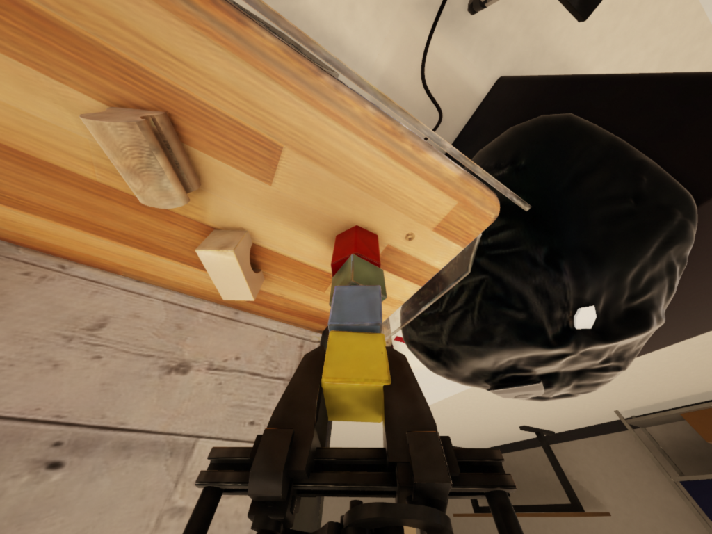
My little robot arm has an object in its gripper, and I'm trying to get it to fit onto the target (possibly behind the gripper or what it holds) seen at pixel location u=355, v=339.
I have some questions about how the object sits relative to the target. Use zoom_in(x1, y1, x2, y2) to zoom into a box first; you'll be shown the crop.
zoom_in(280, 290, 430, 440)
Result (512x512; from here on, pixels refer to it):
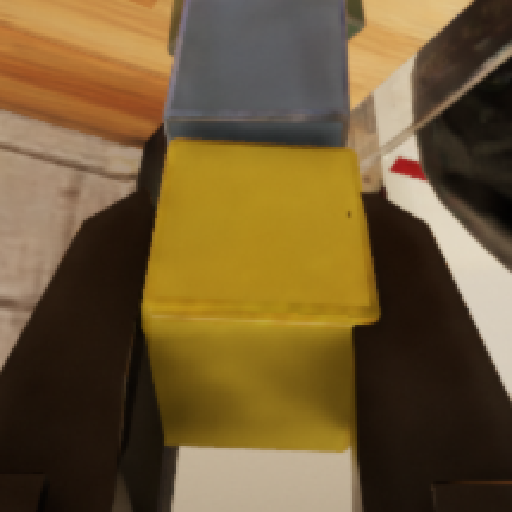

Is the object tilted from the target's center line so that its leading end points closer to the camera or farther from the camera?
farther

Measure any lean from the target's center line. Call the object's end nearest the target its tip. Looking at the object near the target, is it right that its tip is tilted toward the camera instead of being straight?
No

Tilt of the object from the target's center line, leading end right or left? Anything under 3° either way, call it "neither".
neither

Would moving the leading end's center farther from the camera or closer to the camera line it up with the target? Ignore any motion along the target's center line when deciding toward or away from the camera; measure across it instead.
closer

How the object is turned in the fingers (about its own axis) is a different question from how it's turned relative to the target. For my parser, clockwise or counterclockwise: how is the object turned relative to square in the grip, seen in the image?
clockwise

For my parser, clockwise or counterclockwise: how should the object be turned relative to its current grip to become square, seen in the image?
counterclockwise

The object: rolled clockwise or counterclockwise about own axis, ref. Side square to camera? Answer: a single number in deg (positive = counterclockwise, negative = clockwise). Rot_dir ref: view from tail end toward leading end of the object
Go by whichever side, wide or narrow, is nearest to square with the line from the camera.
-5

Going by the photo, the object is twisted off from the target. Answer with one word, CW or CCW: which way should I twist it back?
CCW

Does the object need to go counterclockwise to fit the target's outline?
Yes

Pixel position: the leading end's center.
(256, 206)

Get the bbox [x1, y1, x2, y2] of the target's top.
[160, 116, 352, 212]

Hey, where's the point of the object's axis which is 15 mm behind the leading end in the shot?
(256, 289)

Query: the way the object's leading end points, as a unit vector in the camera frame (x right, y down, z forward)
[-0.01, -0.46, 0.89]

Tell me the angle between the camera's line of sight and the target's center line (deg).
60

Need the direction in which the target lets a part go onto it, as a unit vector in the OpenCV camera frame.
[-0.01, -0.66, 0.75]

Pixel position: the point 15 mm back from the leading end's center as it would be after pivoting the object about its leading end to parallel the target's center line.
(256, 302)

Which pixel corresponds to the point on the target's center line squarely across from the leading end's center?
(257, 199)
